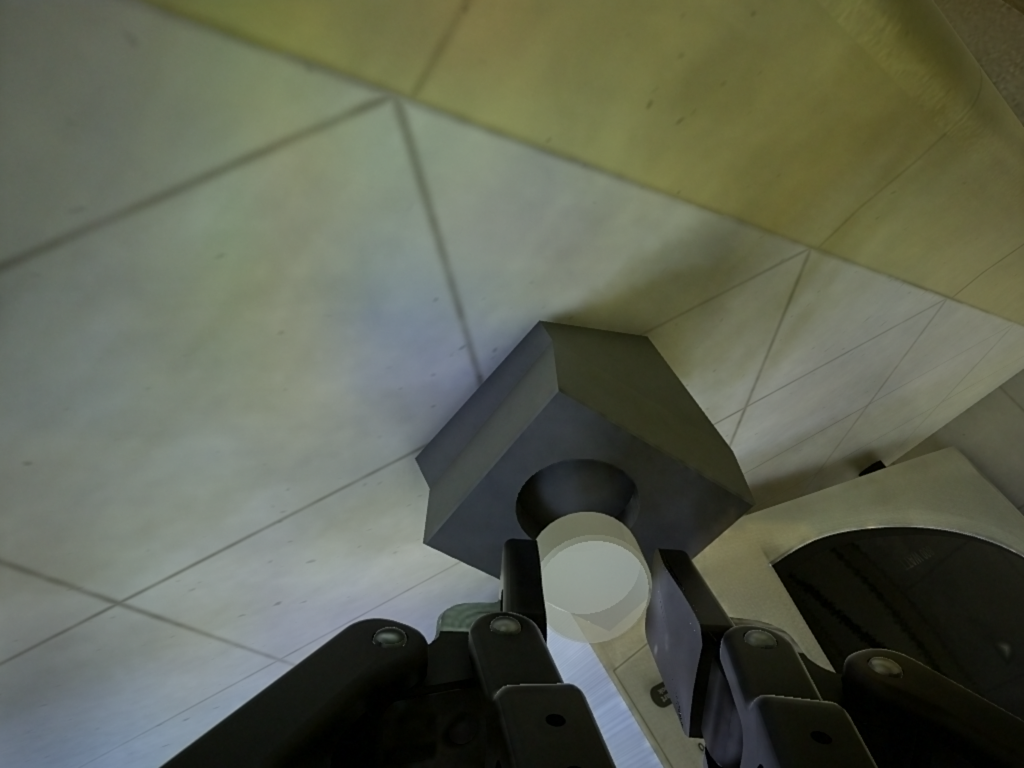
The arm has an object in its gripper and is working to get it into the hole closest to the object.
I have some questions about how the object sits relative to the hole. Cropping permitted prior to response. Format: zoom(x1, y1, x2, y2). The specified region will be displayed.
zoom(480, 400, 730, 650)
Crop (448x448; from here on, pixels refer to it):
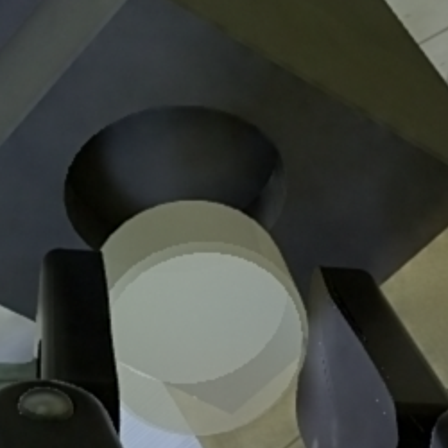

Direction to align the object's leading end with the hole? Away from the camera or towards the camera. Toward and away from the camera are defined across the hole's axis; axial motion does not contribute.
towards

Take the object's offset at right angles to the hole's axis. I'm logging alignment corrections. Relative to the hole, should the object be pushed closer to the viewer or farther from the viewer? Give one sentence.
It should be pushed closer to the viewer.

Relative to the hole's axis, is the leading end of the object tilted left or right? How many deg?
left, 4°

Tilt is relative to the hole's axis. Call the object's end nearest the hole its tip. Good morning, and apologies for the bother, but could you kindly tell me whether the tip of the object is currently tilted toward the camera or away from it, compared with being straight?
Away

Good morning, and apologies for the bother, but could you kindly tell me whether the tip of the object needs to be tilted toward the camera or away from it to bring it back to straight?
Toward
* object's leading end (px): [187, 293]
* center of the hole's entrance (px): [175, 192]
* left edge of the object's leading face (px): [87, 308]
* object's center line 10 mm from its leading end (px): [198, 332]
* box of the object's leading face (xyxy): [87, 200, 287, 383]
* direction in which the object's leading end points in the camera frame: [-0.04, -0.25, 0.97]
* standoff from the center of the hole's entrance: 7.7 mm
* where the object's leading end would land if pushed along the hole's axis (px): [182, 252]
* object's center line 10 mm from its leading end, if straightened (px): [195, 352]
